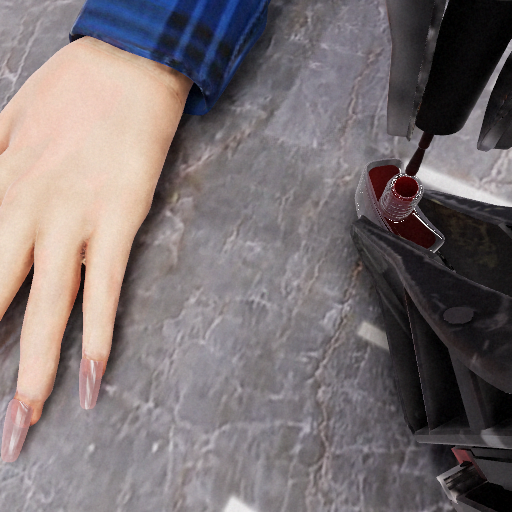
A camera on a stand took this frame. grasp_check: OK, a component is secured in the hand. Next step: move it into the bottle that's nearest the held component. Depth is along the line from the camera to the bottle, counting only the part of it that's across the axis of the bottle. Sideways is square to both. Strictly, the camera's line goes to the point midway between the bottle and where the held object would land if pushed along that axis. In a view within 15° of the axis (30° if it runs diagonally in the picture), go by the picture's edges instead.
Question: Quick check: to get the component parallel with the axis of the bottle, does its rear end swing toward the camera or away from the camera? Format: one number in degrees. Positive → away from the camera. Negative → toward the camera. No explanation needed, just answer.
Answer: -11
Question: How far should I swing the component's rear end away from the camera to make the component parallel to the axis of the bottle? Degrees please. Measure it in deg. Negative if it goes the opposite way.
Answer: -11
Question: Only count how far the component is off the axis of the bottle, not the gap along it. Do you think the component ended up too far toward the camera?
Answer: No
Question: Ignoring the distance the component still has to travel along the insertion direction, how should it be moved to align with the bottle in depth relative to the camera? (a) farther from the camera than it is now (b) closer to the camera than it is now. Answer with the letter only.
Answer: b
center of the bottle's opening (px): [406, 186]
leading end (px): [410, 173]
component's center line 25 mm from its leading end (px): [436, 114]
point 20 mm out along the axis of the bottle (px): [422, 154]
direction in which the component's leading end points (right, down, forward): [0.04, 0.46, 0.89]
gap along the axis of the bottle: 1.0 mm
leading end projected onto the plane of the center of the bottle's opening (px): [409, 174]
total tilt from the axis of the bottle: 11°
